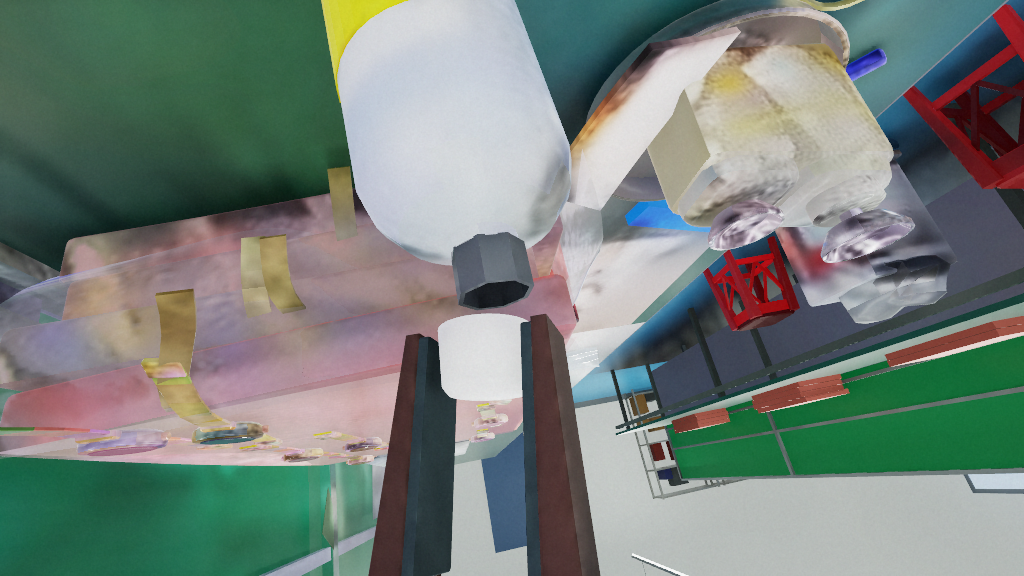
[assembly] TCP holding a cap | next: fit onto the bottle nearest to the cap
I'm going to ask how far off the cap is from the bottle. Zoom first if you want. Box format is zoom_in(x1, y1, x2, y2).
zoom_in(390, 250, 550, 410)
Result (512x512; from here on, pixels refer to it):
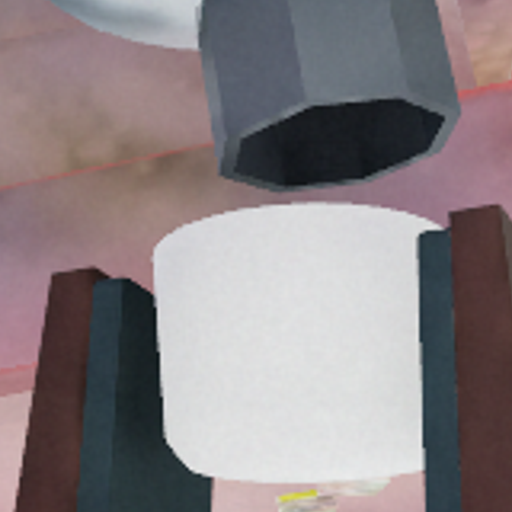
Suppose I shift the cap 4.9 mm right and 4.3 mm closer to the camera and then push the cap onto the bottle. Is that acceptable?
Not yet. Tilt the cap's back end 8° right, pivoting on its leading end. Then make that move, and push it straight on.
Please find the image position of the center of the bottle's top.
(338, 145)
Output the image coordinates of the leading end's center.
(304, 255)
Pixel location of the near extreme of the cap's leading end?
(293, 203)
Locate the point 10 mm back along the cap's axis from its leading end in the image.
(308, 360)
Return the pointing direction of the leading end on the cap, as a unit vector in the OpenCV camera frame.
[-0.05, -0.92, 0.39]
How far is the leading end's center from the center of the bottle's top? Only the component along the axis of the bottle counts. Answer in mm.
8.5 mm
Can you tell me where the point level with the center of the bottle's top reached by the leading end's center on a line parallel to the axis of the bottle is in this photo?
(290, 171)
